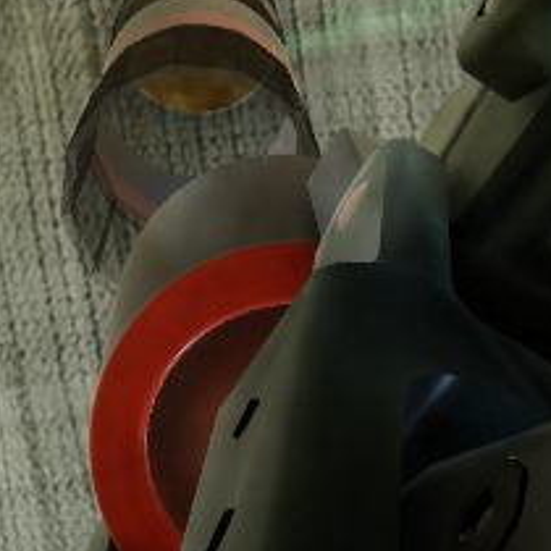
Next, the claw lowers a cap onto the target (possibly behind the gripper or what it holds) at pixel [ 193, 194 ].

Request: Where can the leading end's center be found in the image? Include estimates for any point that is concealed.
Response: (284, 318)

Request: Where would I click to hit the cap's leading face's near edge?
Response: (276, 152)

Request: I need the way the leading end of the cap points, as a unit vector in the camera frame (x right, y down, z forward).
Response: [0.00, -0.07, 1.00]

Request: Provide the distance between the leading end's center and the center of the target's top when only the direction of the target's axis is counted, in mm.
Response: 12.6 mm

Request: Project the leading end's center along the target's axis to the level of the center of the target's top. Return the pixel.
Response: (279, 282)

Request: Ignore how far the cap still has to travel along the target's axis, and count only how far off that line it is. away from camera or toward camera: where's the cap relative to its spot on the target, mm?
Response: away from camera, 11.7 mm

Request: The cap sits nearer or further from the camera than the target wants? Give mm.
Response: Further, 11.7 mm.

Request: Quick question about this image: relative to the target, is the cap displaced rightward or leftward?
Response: It's displaced rightward.

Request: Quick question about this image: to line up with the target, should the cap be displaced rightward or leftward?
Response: It should be displaced leftward.
